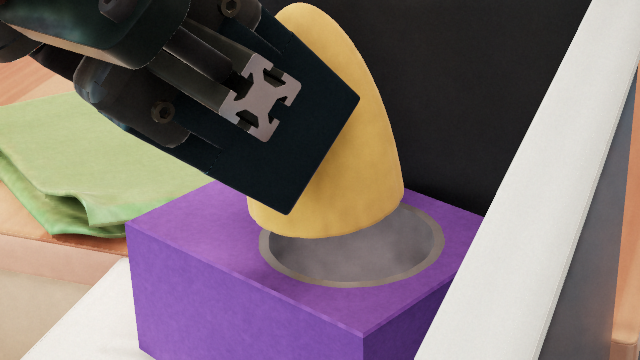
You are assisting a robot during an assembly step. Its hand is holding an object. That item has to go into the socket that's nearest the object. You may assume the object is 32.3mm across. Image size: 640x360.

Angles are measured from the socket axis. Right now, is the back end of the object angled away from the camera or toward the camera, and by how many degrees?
Toward the camera, 3 degrees

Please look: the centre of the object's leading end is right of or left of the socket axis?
Left

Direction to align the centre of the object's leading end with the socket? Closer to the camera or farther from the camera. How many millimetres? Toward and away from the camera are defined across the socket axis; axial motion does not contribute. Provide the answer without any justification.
Farther, 1.1 mm

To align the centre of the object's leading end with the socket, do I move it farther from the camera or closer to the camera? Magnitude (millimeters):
Farther, 1.1 mm

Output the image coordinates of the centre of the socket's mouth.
(351, 238)

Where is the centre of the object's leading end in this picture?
(326, 198)

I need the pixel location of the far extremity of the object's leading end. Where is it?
(325, 160)

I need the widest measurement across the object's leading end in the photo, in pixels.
156 px

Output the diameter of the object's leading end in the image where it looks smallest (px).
78 px

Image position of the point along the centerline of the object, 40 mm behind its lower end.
(300, 18)

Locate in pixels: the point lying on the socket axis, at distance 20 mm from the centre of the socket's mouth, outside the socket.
(349, 153)

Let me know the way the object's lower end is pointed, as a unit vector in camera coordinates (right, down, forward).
[0.12, 0.87, 0.49]

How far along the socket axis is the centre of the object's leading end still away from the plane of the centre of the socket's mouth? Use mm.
10.4 mm

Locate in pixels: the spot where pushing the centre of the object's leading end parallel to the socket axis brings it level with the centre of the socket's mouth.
(327, 241)

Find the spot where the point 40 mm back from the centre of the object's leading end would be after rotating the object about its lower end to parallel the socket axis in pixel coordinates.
(320, 13)

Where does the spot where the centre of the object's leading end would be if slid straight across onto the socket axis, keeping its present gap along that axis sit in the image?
(350, 194)

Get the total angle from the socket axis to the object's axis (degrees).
6 degrees
